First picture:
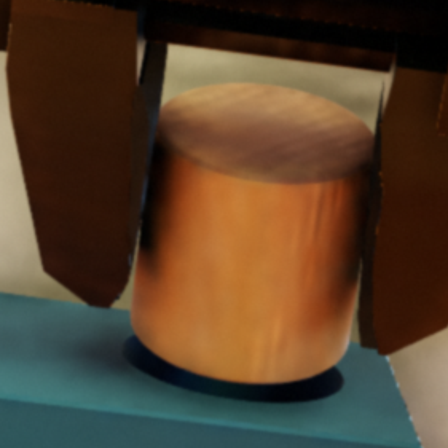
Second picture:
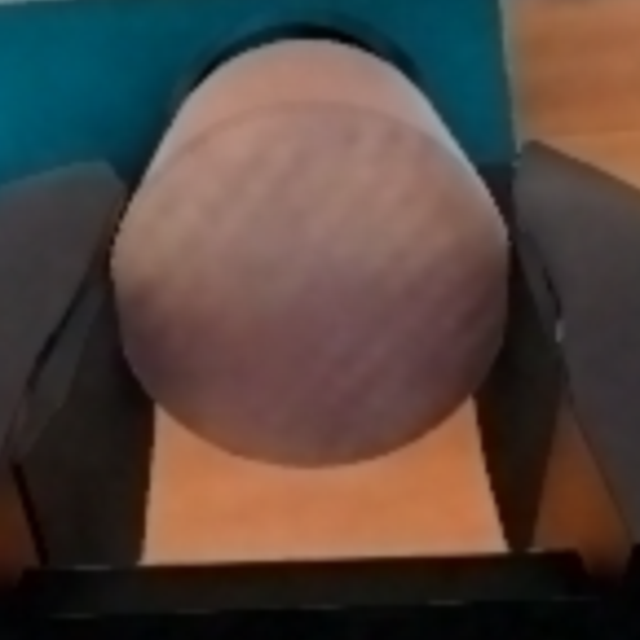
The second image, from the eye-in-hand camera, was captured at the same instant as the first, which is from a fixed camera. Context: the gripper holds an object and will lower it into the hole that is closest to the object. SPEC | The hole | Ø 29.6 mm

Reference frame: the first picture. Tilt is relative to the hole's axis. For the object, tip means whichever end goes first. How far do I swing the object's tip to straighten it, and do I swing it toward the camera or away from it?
12°, toward the camera

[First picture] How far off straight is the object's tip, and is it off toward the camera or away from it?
12°, away from the camera

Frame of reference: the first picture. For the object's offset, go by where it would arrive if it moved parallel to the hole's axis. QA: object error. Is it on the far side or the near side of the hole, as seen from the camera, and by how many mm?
Near side, 3 mm

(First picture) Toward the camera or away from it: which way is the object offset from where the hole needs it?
Toward

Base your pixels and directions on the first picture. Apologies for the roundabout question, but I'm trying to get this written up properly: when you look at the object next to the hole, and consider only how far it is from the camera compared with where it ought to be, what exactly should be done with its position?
Move it farther from the camera
